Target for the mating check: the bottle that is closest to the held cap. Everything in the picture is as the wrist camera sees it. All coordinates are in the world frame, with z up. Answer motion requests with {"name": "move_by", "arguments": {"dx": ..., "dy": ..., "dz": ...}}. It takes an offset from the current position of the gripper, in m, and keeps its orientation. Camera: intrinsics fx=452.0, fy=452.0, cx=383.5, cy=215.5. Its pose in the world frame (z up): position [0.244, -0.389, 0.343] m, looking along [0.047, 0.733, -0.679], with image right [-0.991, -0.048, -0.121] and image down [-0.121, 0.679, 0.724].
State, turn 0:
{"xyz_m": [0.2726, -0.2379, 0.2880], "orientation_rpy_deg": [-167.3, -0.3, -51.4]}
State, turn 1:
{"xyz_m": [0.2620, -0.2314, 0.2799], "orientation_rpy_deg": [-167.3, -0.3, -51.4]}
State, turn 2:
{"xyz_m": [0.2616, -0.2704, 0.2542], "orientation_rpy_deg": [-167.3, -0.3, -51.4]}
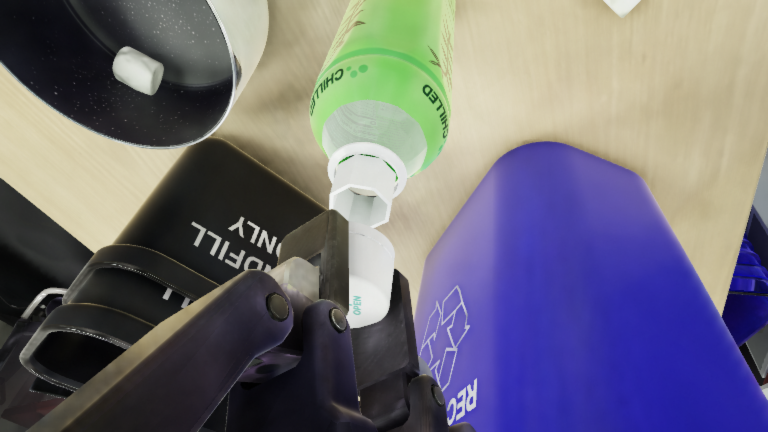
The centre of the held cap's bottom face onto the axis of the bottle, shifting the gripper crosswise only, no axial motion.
{"name": "move_by", "arguments": {"dx": 0.0007, "dy": 0.0052, "dz": 0.0000}}
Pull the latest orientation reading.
[-167.3, -0.3, -51.4]
